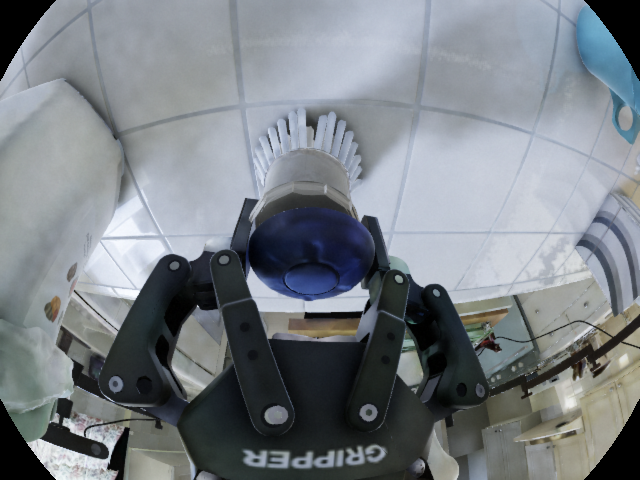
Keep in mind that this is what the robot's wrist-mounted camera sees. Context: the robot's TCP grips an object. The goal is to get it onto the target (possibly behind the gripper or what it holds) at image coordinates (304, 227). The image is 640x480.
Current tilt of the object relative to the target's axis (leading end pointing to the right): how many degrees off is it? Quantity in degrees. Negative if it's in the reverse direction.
-1
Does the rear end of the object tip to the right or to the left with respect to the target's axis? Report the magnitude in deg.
1° right
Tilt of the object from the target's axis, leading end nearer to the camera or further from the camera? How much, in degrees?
1° nearer
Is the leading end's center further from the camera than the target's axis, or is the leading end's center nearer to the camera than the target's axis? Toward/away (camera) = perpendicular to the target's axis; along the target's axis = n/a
Further
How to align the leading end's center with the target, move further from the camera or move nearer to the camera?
Nearer
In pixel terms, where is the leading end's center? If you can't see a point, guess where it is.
(311,256)
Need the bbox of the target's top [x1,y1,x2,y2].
[252, 181, 359, 261]
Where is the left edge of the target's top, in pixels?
(251,225)
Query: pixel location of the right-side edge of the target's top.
(358,229)
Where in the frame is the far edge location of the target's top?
(304,262)
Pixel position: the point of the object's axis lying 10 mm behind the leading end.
(311,273)
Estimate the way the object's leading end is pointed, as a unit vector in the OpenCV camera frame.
[-0.03, -0.71, 0.70]
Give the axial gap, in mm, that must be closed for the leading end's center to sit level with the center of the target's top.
12 mm
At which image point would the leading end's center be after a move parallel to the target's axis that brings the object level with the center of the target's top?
(311,238)
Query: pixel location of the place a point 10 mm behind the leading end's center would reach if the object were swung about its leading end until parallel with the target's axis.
(310,273)
